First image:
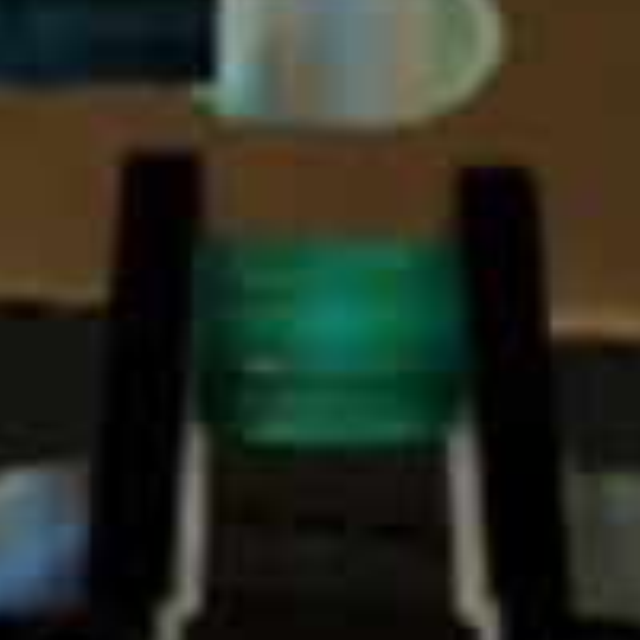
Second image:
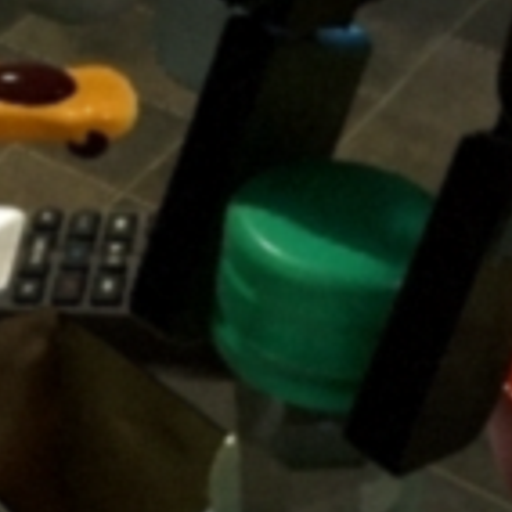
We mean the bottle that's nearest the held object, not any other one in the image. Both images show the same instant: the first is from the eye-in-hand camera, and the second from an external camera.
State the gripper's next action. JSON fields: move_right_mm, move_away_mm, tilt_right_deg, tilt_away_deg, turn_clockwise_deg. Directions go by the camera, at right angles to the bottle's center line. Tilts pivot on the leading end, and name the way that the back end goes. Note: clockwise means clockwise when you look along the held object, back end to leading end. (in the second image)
{"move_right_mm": -0.3, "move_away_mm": 0.2, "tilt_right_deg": -7, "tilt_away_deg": -9, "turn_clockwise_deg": 0}

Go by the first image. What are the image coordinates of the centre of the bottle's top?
(324, 114)

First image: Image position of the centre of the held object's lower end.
(326, 238)

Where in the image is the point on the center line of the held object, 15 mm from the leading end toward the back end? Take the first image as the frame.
(325, 404)

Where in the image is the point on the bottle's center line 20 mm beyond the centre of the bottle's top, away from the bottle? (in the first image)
(320, 327)

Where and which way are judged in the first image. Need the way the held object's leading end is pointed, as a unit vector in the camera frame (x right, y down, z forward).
[0.01, -0.98, 0.19]

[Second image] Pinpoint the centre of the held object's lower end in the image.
(323, 338)

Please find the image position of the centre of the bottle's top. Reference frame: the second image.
(318, 404)

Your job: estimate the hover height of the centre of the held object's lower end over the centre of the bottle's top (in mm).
11.6 mm

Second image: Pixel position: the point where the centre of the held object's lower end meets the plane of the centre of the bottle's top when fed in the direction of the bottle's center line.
(321, 406)

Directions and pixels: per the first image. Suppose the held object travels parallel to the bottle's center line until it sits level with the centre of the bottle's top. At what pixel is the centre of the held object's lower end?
(328, 114)

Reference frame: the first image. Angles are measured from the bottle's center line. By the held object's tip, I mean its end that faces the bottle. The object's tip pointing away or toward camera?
away

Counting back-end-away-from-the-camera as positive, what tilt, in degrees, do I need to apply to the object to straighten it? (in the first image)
11.3 degrees
